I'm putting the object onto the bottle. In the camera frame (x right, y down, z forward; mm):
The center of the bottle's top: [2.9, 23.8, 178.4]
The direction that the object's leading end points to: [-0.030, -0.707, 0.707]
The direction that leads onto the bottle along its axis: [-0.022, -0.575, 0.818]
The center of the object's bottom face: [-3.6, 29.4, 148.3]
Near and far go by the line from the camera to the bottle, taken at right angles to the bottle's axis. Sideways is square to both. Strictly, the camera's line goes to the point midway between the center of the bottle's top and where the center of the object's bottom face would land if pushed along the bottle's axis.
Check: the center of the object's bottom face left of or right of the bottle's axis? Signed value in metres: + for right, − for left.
-0.007
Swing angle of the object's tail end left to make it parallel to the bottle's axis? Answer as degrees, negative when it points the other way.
0.3
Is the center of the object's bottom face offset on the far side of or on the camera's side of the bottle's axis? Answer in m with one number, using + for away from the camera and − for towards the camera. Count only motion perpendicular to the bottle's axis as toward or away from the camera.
-0.013
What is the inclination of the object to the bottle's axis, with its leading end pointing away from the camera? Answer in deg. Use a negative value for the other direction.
-9.9
